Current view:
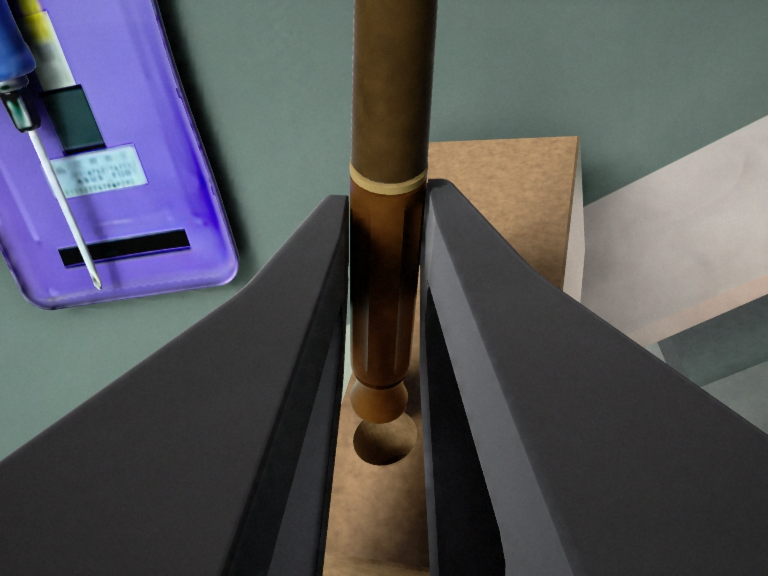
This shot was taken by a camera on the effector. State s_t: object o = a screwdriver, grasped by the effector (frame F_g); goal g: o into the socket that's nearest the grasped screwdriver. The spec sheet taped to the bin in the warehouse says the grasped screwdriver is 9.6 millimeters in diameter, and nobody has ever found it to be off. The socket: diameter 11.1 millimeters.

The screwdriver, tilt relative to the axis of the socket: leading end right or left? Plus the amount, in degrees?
left, 13.6°
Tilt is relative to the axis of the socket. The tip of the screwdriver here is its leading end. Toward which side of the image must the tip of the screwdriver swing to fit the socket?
Right
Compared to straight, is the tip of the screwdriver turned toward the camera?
No
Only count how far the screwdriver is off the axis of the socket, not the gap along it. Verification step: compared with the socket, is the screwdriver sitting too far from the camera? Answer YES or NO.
YES
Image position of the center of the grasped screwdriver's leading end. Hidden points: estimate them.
(378, 401)
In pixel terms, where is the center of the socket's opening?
(384, 436)
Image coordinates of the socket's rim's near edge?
(394, 462)
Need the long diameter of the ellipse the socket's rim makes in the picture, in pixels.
66 px
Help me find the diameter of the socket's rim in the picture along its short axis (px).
54 px
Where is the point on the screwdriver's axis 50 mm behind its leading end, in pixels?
(389, 151)
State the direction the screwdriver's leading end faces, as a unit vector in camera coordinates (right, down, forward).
[-0.03, 0.70, 0.71]
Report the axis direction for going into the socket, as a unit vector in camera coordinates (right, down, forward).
[0.22, 0.69, 0.69]
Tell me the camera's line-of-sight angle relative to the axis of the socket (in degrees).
35.6°
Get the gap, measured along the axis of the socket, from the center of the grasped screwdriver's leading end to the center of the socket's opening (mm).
5.7 mm
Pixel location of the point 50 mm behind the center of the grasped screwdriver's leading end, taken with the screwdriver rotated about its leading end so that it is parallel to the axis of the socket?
(285, 159)
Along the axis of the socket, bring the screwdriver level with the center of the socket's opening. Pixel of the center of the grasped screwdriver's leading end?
(386, 421)
